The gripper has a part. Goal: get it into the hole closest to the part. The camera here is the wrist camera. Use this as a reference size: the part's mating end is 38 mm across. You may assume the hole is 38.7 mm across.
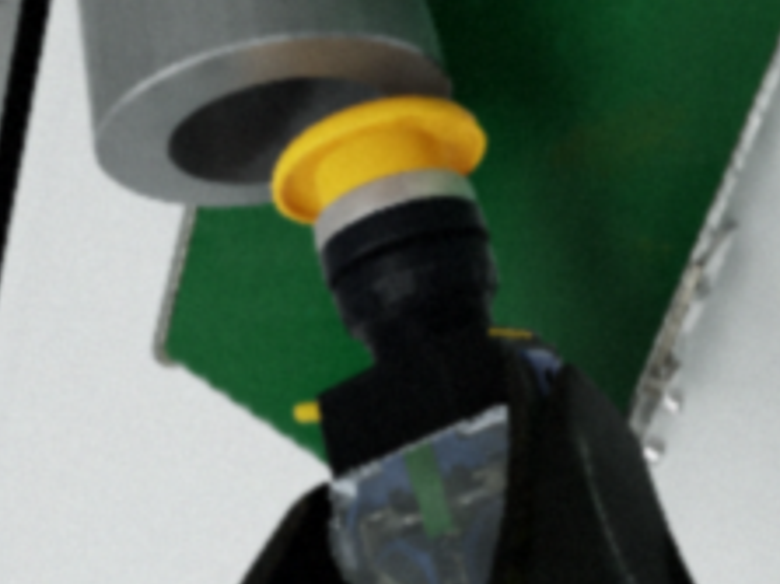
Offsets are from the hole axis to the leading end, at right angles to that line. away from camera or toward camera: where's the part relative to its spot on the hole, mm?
away from camera, 3.4 mm
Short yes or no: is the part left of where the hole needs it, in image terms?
No
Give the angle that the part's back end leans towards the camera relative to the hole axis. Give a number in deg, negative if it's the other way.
5
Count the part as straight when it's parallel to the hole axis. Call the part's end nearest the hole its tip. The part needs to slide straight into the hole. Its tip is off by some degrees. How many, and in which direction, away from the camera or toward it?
5 degrees, away from the camera.
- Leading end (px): (374, 147)
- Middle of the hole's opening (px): (283, 136)
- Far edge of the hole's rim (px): (298, 177)
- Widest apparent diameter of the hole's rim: 227 px
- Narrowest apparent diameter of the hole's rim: 100 px
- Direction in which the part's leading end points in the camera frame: [-0.29, -0.85, 0.45]
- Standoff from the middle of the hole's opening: 4.6 mm
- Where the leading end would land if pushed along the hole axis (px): (368, 125)
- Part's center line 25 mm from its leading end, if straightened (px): (409, 280)
